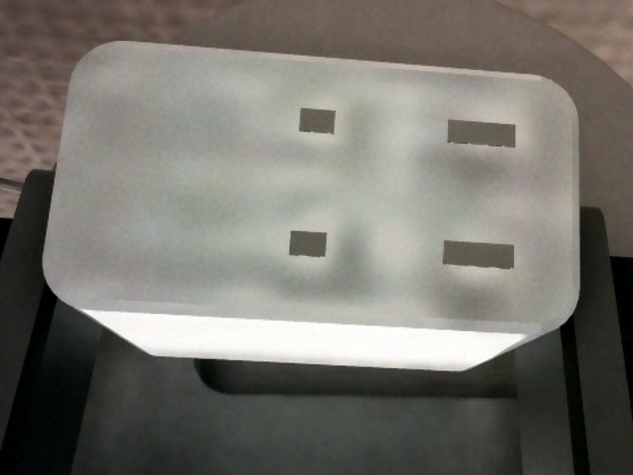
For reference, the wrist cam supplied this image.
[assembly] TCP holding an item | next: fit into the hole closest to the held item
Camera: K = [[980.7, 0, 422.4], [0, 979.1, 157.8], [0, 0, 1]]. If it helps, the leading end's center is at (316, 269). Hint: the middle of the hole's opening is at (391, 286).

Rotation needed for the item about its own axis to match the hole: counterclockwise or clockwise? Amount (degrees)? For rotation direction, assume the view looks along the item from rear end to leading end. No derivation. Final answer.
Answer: Counterclockwise, 2°
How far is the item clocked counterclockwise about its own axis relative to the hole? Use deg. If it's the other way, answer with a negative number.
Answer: -2
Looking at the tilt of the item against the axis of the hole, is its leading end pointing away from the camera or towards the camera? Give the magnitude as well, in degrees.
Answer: Away, 6°
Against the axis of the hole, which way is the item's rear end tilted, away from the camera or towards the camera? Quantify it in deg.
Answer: Towards, 6°
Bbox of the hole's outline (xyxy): [189, 177, 582, 399]
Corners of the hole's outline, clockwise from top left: (208, 177), (569, 192), (582, 399), (189, 393)
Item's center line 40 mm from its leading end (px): (323, 205)
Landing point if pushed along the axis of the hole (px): (315, 280)
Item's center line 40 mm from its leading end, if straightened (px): (324, 168)
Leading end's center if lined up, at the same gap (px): (395, 276)
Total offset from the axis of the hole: 12 mm
